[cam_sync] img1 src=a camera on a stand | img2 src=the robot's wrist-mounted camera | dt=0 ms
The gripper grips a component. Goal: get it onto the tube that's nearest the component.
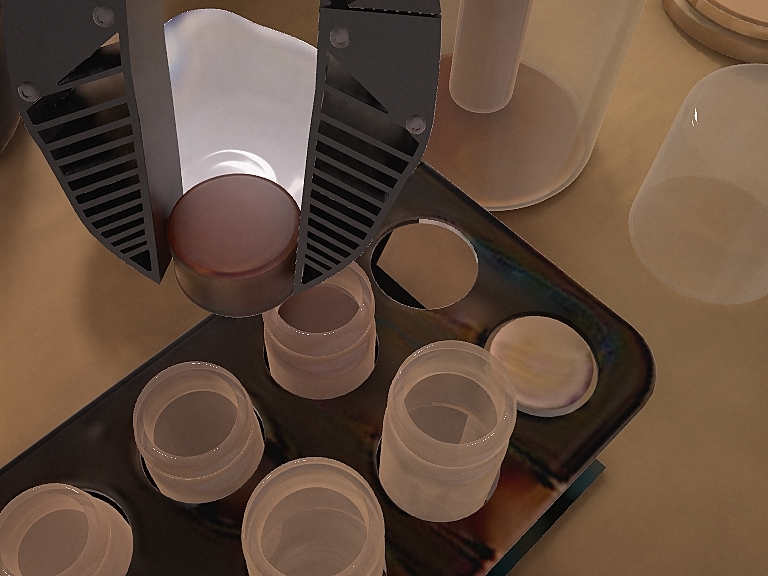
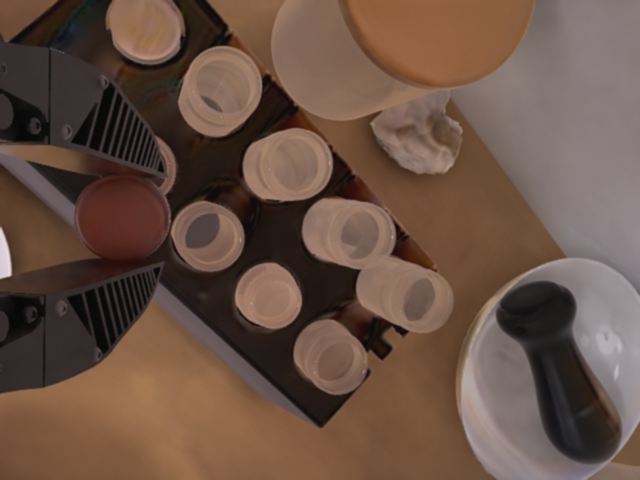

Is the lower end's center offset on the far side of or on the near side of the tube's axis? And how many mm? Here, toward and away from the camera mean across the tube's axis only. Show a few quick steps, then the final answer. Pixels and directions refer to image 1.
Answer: Lower end at [241, 261], tube at [317, 292]
Gap along the axis ≈ 6.0 mm
Pushed straight on, it lands at [244, 275]
Its miss has a component of 26.1 px to the far side
Scale that way ≈ 3.51 px/mm
Offset = 26.1 / 3.51 = 7.4 mm
=> far side, 7.4 mm
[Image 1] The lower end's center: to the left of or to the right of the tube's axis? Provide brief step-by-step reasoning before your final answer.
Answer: Lower end at [241, 261], tube at [317, 292]
Gap along the axis ≈ 6.0 mm
Pushed straight on, it lands at [244, 275]
Its miss has a component of 70.6 px left
Scale that way ≈ 4.2 px/mm
Offset = 70.6 / 4.2 = 16.8 mm
=> left
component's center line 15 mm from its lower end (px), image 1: [234, 222]
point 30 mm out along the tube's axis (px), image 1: [312, 216]
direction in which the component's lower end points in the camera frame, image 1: [-0.05, 0.54, 0.84]
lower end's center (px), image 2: [125, 216]
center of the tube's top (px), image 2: [137, 167]
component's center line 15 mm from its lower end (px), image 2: [122, 218]
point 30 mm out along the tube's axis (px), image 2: [134, 163]
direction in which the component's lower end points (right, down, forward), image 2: [-0.29, -0.08, 0.95]
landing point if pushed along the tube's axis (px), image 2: [126, 215]
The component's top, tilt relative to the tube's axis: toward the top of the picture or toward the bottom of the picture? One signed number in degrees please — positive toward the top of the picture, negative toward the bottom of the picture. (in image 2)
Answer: 1
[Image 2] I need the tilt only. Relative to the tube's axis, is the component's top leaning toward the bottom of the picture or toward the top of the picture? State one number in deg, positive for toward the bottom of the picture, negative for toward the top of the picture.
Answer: -1
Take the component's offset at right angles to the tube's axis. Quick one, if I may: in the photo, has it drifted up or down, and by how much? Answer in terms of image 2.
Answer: Down, 17.8 mm
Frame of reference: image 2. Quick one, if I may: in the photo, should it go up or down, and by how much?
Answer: Up, 17.8 mm
